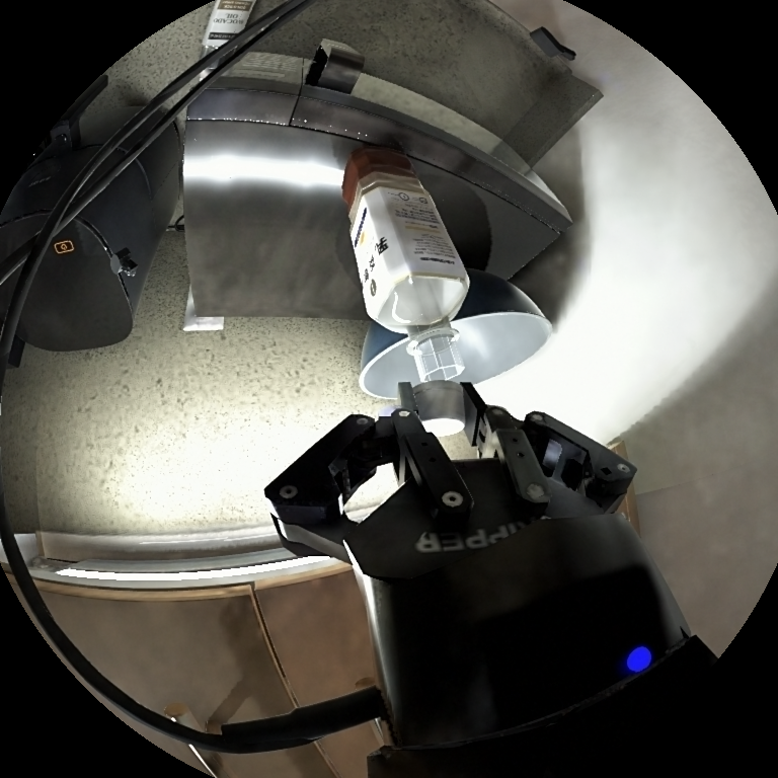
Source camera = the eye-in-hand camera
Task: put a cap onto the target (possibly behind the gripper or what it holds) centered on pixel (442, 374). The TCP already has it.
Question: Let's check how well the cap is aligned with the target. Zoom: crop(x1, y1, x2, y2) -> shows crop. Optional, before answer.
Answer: crop(380, 350, 500, 470)
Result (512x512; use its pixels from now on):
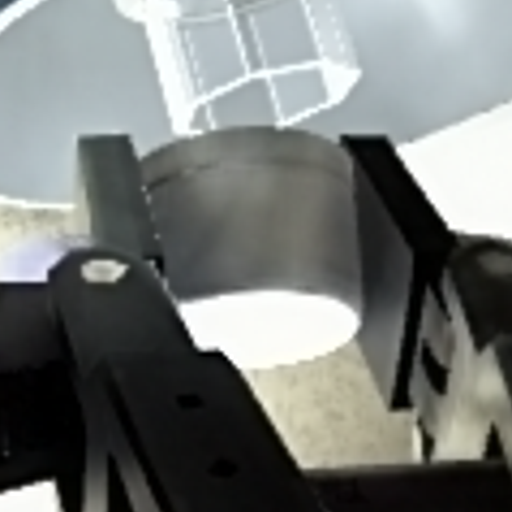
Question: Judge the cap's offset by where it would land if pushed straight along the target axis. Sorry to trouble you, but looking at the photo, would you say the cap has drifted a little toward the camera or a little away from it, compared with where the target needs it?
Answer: away
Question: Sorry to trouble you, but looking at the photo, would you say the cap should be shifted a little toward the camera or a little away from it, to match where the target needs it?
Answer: toward
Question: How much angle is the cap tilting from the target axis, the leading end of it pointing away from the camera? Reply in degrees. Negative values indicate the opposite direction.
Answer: 12
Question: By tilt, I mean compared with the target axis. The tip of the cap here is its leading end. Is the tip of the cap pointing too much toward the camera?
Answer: No
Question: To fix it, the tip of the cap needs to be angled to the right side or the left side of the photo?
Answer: It needs to be angled to the left side.
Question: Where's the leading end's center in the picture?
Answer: (237, 180)
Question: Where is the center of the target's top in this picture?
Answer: (266, 103)
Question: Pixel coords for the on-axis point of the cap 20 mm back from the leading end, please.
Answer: (249, 320)
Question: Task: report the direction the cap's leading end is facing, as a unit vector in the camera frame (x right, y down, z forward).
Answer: [-0.01, -0.89, 0.45]
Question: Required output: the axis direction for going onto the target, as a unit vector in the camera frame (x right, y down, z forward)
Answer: [-0.21, -0.93, 0.29]
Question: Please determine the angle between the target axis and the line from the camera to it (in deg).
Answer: 73°
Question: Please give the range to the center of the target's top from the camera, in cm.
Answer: 16.9 cm
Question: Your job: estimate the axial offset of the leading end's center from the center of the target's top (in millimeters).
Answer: 8.4 mm
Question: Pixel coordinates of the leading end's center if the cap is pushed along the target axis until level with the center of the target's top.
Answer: (222, 122)
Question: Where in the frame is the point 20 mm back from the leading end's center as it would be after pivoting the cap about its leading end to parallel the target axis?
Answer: (274, 323)
